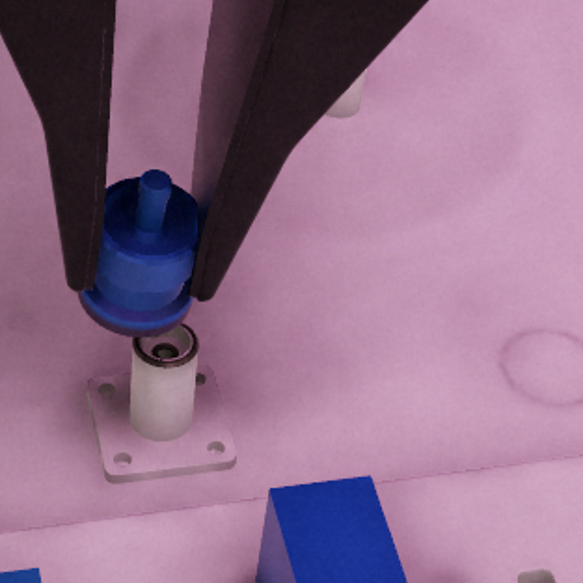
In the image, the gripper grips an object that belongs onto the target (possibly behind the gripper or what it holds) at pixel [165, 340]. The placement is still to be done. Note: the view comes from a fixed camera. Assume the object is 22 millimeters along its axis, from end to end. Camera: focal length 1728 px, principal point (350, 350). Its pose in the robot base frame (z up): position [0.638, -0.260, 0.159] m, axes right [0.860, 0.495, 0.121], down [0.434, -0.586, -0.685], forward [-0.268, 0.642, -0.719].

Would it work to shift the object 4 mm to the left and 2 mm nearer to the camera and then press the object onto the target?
No. That move goes the wrong way. Swing the object's tail end 4.9 degrees to the left and 8.9 degrees further from the camera, pivoting on its bottom. Move the object 4 mm to the right and 2 mm nearer to the camera. Then guide it straight on.
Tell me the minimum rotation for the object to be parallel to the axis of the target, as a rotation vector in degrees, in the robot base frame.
[-5, -9, 0]
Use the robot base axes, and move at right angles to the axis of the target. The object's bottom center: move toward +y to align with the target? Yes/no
yes
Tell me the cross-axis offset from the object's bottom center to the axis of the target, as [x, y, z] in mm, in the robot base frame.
[4.4, 0.9, 0.0]
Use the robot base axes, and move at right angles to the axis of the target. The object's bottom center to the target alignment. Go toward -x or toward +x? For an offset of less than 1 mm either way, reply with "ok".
+x
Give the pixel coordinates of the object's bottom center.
(135, 292)
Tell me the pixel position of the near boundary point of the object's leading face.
(131, 340)
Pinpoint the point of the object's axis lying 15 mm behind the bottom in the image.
(149, 218)
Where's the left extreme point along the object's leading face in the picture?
(76, 286)
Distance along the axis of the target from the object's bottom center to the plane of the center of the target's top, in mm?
7 mm
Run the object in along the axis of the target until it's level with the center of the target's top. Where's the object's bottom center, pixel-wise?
(133, 329)
